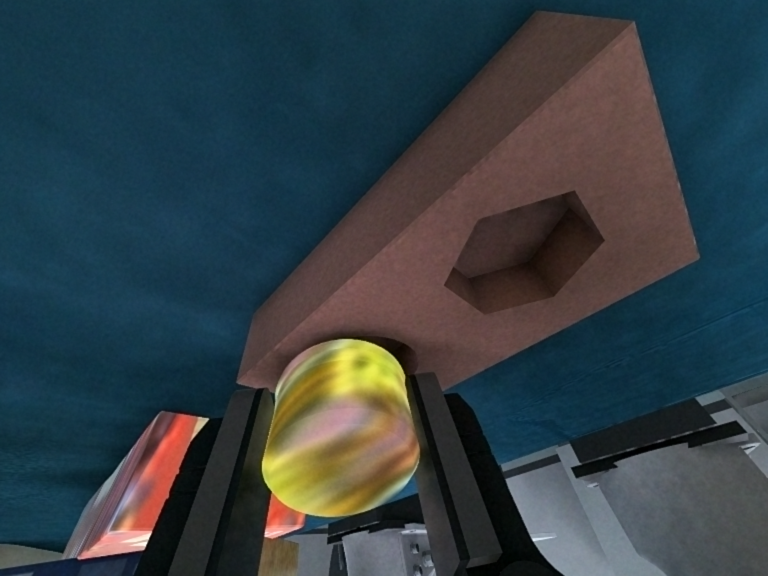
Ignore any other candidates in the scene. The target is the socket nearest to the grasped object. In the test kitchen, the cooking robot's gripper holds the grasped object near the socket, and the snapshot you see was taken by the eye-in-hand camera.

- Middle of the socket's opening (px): (360, 371)
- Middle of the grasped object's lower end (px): (342, 390)
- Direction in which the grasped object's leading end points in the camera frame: [-0.13, -0.41, 0.90]
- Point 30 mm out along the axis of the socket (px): (366, 482)
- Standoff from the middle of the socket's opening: 8.9 mm
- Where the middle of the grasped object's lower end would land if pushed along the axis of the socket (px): (342, 362)
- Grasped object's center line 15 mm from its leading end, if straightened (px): (342, 449)

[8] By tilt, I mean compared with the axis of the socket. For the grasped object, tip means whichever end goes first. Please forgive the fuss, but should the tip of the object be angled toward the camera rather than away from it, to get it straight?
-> Yes

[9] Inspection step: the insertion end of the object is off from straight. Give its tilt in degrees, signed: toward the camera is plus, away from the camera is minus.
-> -20°

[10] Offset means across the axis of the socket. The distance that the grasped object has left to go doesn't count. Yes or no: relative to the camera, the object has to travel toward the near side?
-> No

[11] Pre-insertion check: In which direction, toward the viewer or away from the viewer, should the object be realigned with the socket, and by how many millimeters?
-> Away from the viewer, 5.9 mm

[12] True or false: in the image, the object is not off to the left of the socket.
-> False

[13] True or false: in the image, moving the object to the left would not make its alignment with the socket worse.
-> False
